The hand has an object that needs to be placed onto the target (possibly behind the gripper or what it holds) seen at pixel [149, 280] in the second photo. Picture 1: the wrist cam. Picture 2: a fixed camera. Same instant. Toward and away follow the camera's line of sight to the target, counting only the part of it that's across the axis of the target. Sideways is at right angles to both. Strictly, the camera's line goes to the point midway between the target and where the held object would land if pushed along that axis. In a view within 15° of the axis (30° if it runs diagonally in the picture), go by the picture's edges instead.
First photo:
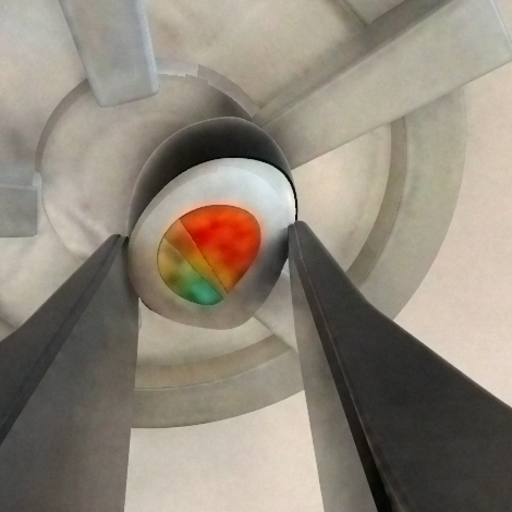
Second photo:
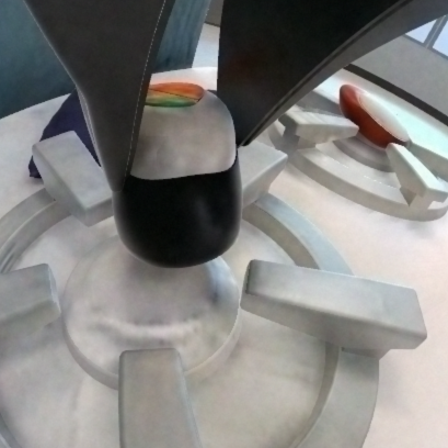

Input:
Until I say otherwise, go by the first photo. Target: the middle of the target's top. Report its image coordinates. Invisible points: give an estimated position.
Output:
[159, 194]

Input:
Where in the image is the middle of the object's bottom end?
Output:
[209, 202]

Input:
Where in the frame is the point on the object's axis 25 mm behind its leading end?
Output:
[219, 257]

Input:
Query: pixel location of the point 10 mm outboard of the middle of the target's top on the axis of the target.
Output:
[160, 216]

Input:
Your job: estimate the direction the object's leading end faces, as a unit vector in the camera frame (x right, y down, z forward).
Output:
[-0.03, -0.36, 0.93]

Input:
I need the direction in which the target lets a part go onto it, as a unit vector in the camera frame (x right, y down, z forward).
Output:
[-0.07, -0.44, 0.90]

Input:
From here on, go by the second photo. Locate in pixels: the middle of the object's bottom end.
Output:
[176, 219]

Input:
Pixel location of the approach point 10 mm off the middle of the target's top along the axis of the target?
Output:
[147, 251]

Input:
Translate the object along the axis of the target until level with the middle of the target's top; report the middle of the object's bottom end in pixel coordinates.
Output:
[174, 258]

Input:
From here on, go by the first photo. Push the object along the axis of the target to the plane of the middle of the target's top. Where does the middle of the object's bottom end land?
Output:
[203, 174]

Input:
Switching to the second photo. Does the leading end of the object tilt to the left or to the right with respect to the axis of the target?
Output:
Right

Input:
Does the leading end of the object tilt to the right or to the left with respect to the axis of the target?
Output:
Right

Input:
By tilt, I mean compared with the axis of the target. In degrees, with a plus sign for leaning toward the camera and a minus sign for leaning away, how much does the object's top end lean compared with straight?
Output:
-4°

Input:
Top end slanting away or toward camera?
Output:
away

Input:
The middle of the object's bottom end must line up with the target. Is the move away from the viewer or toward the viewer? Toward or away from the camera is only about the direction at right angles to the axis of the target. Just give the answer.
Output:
Toward

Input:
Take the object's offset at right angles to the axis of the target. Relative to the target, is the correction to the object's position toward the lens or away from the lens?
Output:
Toward the lens
